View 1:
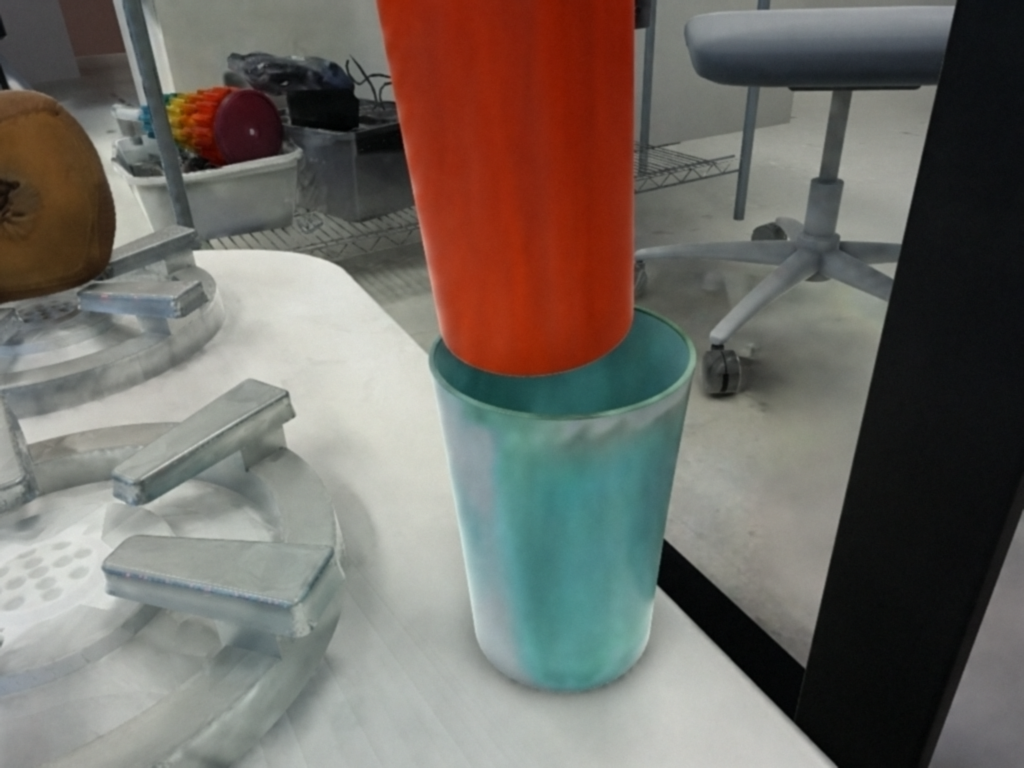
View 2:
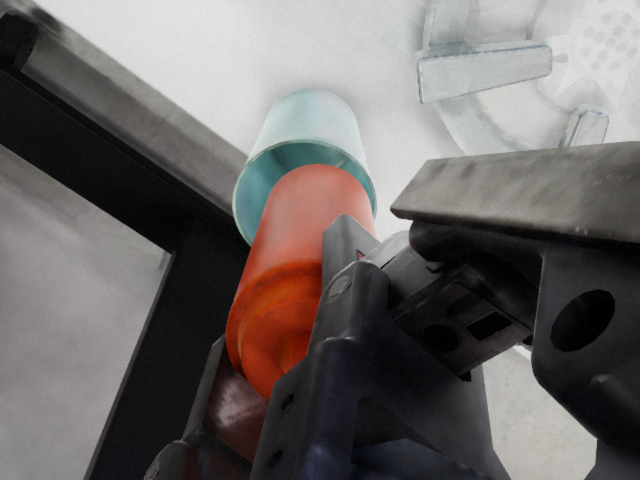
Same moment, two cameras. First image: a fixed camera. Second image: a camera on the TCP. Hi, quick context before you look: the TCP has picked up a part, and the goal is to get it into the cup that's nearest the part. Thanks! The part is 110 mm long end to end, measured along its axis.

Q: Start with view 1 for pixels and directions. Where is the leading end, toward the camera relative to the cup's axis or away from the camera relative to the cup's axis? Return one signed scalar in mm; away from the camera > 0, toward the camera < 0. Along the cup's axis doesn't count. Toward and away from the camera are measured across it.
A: 1.8
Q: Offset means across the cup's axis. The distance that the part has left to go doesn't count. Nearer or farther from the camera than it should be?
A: farther
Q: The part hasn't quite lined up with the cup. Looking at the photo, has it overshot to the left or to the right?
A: It has overshot to the left.
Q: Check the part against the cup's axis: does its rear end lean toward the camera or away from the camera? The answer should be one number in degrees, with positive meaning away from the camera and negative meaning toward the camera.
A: -8.8
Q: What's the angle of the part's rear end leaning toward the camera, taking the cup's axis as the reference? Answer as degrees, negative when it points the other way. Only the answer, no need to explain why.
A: 8.8
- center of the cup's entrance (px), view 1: (560, 347)
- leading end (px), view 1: (536, 320)
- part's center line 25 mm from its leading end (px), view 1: (523, 187)
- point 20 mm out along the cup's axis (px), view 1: (560, 239)
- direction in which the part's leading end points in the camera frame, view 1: [0.10, 0.78, 0.61]
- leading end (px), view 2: (318, 214)
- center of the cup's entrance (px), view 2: (304, 207)
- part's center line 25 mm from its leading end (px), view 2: (316, 241)
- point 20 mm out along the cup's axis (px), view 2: (301, 238)
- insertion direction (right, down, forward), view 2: [0.02, -0.49, 0.87]
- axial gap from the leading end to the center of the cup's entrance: 4.6 mm
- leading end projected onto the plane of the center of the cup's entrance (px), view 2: (318, 208)
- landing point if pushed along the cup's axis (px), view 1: (536, 343)
